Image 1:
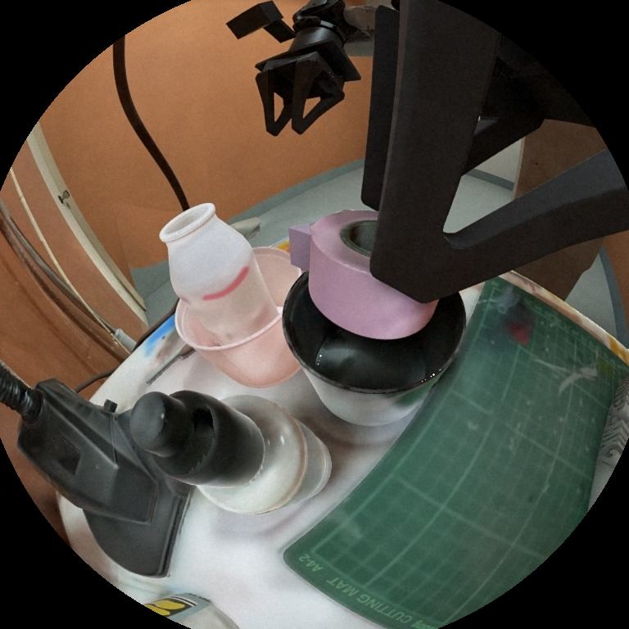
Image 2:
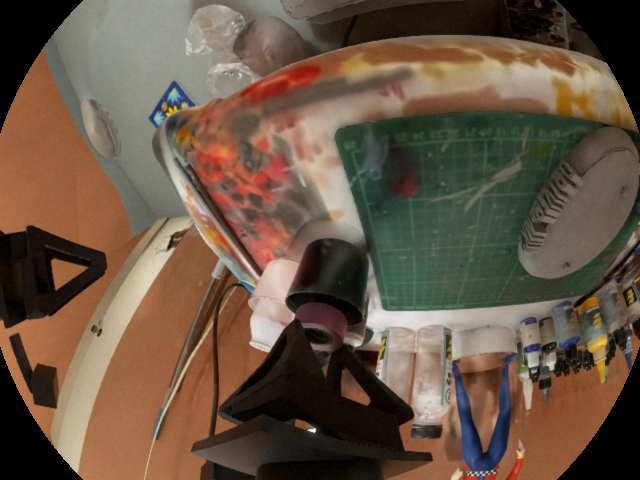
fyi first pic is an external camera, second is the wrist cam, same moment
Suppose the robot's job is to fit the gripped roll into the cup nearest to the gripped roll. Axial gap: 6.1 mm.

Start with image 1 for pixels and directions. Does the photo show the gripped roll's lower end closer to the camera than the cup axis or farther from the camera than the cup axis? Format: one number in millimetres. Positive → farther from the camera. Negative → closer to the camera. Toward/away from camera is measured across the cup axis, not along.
-0.2
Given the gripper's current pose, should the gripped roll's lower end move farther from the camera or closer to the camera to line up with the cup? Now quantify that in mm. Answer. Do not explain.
farther, 0.2 mm
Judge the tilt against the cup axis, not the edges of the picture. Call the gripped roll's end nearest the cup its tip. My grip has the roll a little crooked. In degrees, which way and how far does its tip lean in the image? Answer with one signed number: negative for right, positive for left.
10°
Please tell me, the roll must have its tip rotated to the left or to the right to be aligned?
To the right.
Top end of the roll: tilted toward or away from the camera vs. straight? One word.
away
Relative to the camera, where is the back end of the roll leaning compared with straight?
Away from the camera
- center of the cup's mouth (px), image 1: (374, 301)
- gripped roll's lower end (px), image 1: (374, 288)
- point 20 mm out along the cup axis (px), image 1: (374, 253)
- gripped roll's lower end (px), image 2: (321, 318)
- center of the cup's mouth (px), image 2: (323, 311)
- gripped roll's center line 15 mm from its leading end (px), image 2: (317, 334)
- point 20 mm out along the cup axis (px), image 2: (317, 334)
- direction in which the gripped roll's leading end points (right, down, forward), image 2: [0.23, -0.58, 0.78]
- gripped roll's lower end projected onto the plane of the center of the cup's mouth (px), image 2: (323, 312)
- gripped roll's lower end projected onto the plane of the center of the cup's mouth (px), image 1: (373, 301)
